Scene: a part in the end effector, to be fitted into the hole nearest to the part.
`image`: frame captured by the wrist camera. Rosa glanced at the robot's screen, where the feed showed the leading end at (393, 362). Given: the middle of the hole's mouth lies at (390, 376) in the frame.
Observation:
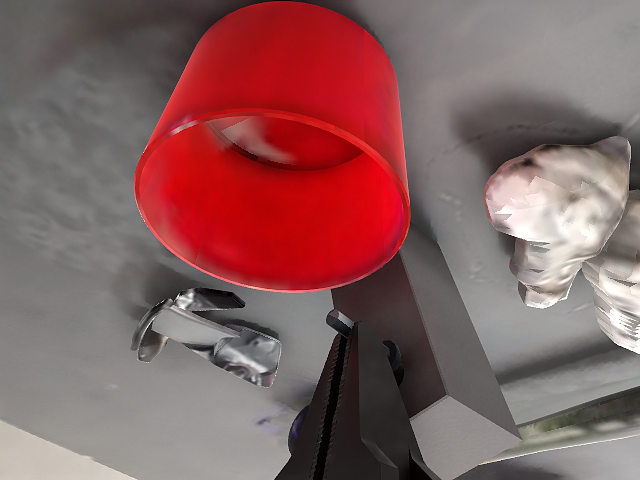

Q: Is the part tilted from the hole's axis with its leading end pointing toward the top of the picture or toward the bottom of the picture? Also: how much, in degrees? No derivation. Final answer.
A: Down, 4°
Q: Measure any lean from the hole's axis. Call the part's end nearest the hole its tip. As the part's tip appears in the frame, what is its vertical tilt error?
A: Tip tilted down
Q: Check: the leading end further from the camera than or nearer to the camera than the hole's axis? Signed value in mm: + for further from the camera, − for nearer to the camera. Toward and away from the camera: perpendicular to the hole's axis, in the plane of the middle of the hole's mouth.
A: 0
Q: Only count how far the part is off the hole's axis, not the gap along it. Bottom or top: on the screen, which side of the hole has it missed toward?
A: top
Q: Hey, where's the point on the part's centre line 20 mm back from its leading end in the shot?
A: (336, 320)
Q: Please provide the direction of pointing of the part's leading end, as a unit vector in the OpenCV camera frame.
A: [0.68, 0.56, 0.48]
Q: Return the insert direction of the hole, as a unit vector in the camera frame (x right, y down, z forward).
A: [0.72, 0.50, 0.49]
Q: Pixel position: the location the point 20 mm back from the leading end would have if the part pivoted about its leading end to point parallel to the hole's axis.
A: (333, 325)
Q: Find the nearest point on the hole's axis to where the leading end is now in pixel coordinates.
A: (386, 373)
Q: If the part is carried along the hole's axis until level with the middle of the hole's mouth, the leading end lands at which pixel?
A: (397, 364)
